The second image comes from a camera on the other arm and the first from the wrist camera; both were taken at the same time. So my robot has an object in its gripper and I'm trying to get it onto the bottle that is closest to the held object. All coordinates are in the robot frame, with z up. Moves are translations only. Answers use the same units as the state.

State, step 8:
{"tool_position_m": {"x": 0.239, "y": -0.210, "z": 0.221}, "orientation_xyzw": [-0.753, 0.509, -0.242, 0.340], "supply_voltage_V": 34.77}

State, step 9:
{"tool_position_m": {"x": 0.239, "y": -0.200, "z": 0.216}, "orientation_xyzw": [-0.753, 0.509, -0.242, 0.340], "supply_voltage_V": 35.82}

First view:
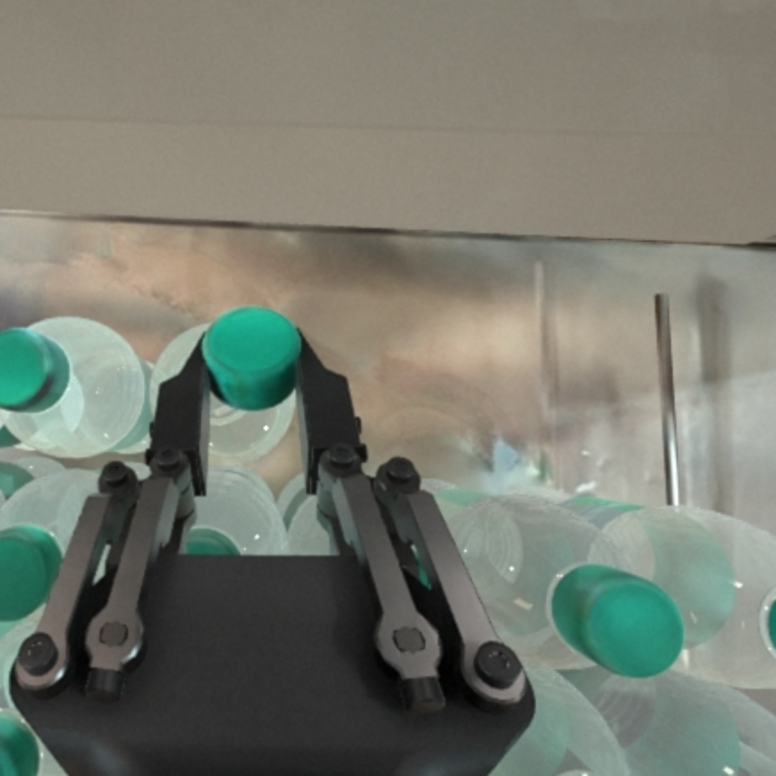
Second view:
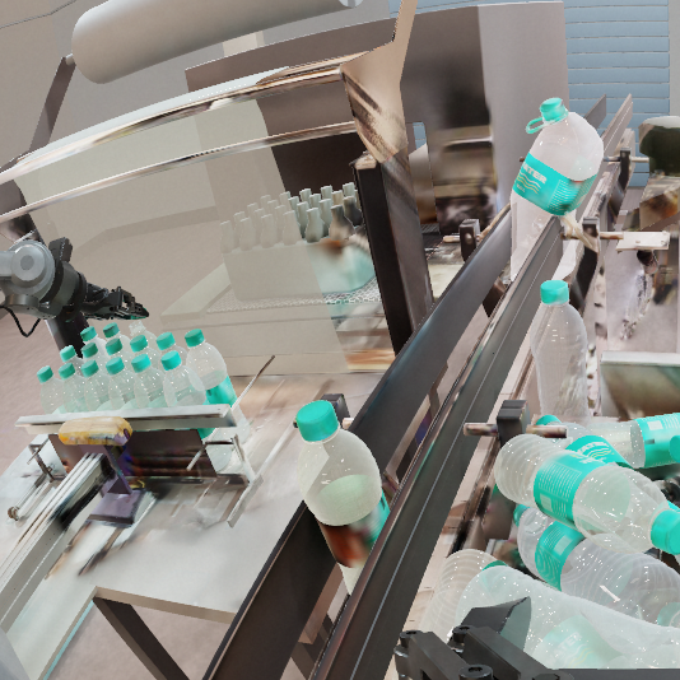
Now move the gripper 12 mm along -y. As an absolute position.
{"x": 0.239, "y": -0.212, "z": 0.216}

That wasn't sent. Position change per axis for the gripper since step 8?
{"x": 0.000, "y": 0.010, "z": -0.005}

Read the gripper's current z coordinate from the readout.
0.216
